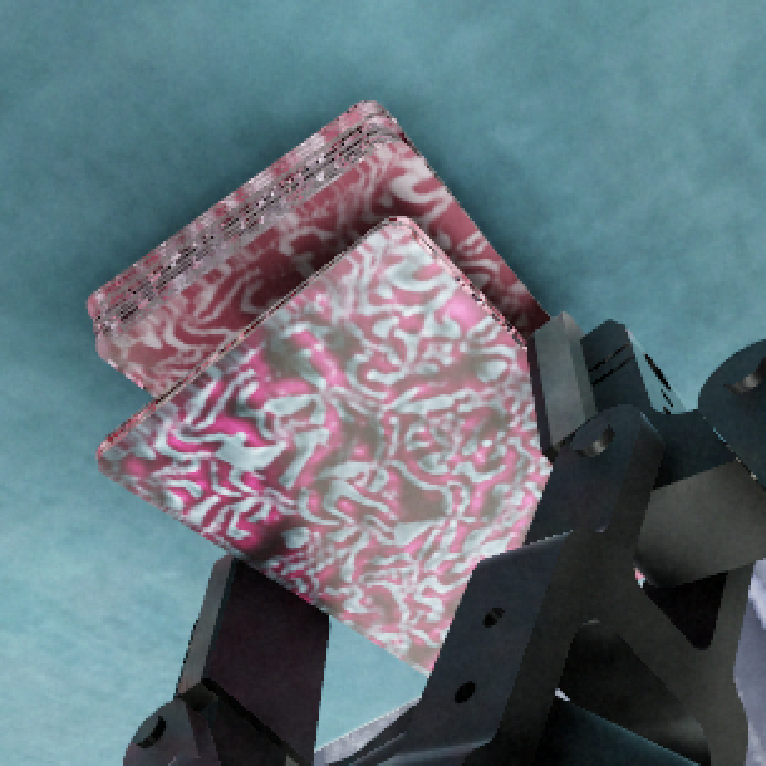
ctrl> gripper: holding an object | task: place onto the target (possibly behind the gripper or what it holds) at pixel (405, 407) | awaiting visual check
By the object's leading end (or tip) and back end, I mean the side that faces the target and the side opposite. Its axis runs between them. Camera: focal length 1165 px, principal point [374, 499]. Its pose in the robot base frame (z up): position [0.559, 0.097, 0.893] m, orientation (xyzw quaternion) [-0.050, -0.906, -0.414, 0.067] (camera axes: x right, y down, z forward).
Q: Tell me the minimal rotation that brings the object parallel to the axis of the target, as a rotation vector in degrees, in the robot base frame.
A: [-3, -1, 0]
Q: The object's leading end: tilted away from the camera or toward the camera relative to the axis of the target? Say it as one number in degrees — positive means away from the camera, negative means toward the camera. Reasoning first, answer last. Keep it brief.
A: Leading end at [426, 493]
10 mm back along its center line: [437, 538]
If it were straight, that would be at [438, 541]
The difference has a component of 2.4 px toward the camera
At about 3.93 px/mm, that's 2.4 / 3.93 = 0.6 mm
Its back end leans asin(0.6 / 10) = 3° that way, so its leading end points away from the camera
Final answer: +3
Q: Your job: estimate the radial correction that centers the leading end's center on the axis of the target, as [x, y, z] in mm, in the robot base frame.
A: [-0.3, 0.5, 0.0]
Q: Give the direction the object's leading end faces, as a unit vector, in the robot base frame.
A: [-0.01, 0.06, -1.00]
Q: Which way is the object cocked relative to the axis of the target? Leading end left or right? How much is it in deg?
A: 0°
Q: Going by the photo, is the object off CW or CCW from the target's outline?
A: It's off 3° CCW.
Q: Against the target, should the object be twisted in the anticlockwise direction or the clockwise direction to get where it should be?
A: clockwise
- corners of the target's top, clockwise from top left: [91, 352], [400, 129], [661, 451], [408, 591]
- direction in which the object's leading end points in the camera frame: [-0.15, -0.71, 0.69]
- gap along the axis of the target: 20.7 mm
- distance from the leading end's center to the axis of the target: 0.6 mm
